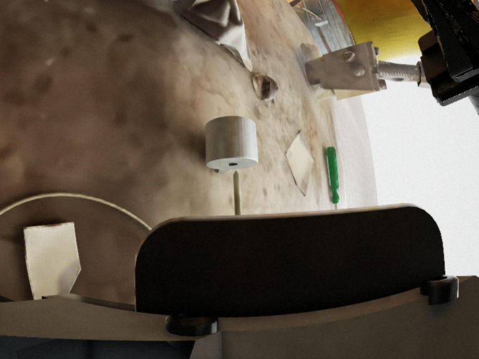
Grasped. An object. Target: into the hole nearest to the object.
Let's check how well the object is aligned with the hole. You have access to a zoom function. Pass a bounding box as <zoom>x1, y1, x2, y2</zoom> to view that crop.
<zoom>190, 130, 290, 230</zoom>
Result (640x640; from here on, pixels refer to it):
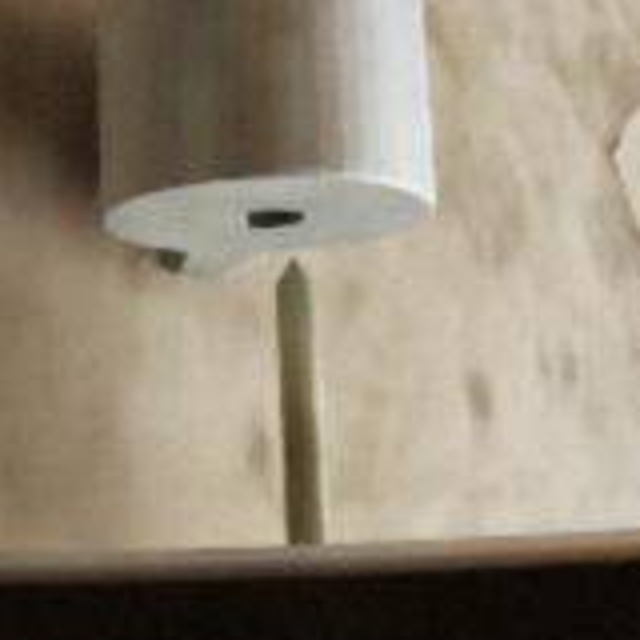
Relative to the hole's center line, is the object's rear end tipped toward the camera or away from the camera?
toward
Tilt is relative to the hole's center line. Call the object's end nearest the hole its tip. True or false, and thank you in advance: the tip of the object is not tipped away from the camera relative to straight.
False
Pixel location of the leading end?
[294, 255]
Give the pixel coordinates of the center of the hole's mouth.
[267, 218]
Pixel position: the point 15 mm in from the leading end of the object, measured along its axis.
[301, 412]
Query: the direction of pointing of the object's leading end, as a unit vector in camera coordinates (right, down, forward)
[-0.05, -0.96, 0.29]
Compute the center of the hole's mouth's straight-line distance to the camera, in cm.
14.4 cm
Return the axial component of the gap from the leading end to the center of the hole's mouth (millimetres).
3.6
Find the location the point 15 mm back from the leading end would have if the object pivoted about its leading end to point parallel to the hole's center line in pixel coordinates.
[301, 416]
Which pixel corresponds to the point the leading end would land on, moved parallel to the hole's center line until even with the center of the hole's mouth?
[292, 218]
